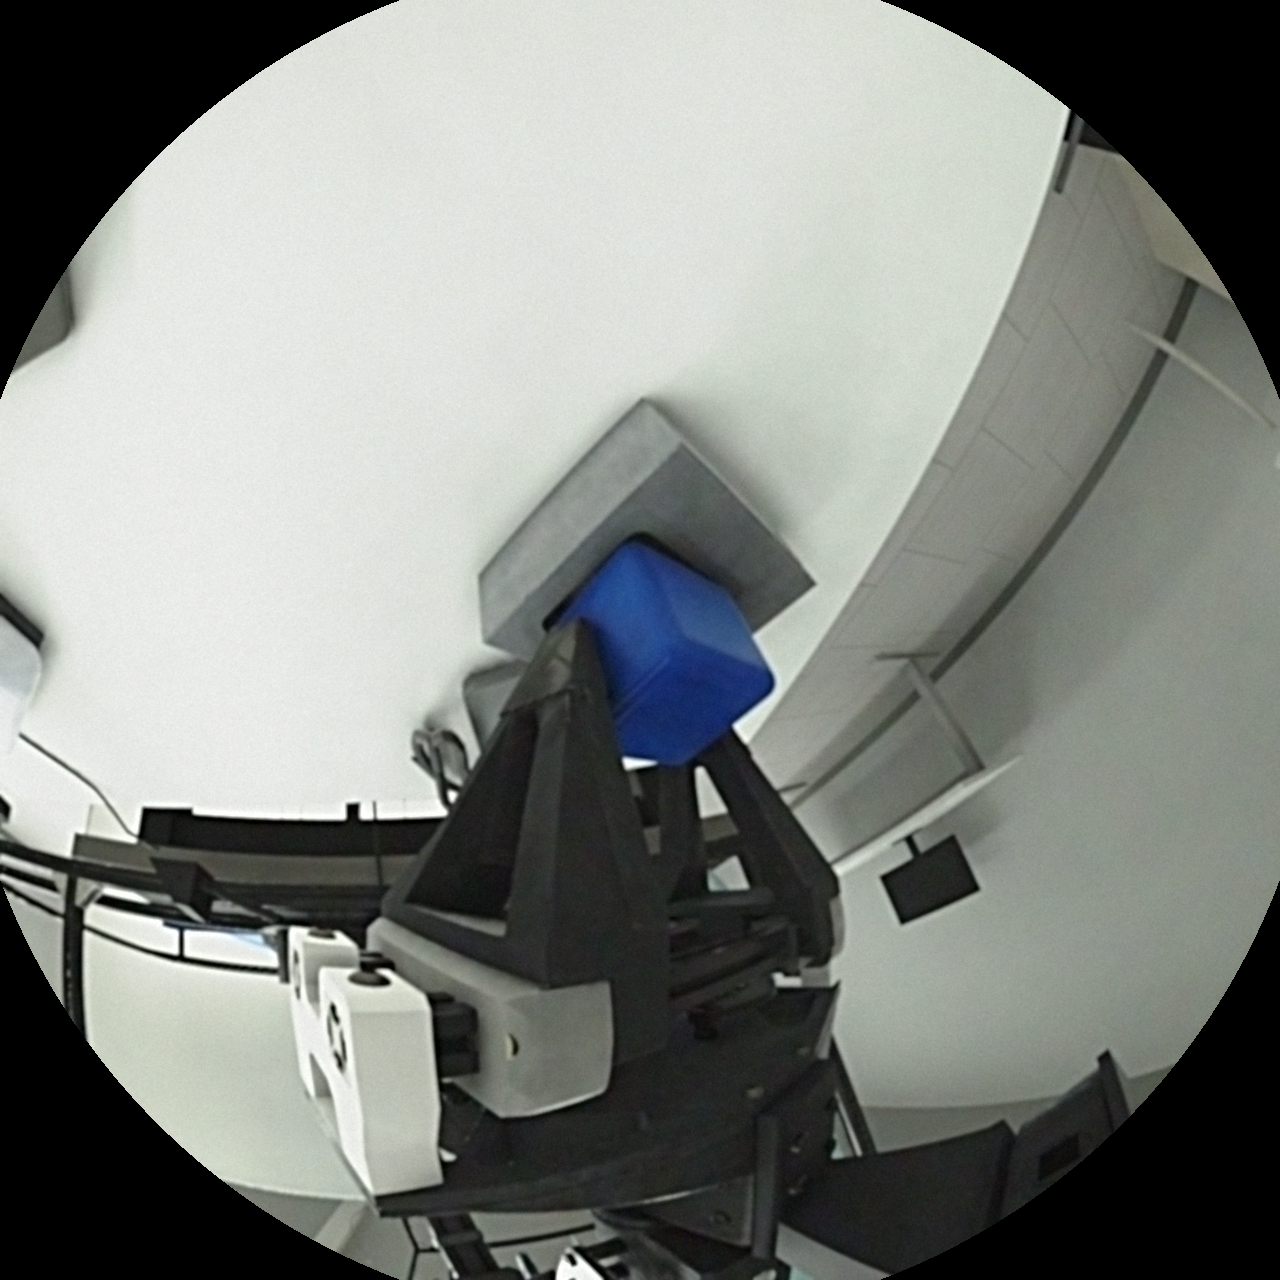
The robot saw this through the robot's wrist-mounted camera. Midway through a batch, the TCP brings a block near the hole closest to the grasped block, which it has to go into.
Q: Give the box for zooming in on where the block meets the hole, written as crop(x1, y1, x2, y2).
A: crop(490, 350, 860, 720)
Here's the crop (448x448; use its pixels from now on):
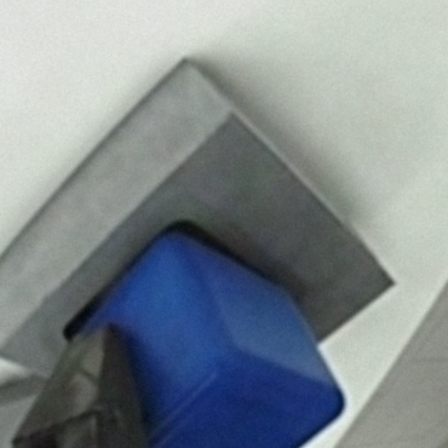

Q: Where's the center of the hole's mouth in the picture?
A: (176, 313)

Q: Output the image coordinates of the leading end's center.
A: (177, 314)

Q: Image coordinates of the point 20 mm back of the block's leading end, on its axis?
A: (201, 378)

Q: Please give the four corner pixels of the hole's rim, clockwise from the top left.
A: (55, 335), (180, 212), (288, 293), (173, 386)

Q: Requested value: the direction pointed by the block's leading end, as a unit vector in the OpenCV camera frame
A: [-0.27, -0.73, 0.63]

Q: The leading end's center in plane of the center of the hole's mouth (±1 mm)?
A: yes

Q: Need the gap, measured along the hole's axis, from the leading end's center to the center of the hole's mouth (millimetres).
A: 0.7

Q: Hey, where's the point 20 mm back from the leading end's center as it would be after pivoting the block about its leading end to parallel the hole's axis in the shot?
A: (202, 379)

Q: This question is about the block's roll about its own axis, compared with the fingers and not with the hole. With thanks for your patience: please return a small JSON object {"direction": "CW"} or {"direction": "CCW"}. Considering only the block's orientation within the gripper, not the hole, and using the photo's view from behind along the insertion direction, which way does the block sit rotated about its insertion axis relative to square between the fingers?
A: {"direction": "CCW"}

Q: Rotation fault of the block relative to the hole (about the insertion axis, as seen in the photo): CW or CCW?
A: CCW

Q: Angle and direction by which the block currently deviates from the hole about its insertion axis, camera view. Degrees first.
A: 6.5° counterclockwise

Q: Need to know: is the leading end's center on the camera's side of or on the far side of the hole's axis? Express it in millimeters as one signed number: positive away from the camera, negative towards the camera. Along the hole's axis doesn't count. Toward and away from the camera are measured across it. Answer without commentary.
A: -0.3

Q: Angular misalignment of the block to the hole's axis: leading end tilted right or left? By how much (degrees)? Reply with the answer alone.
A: 0.1 degrees right
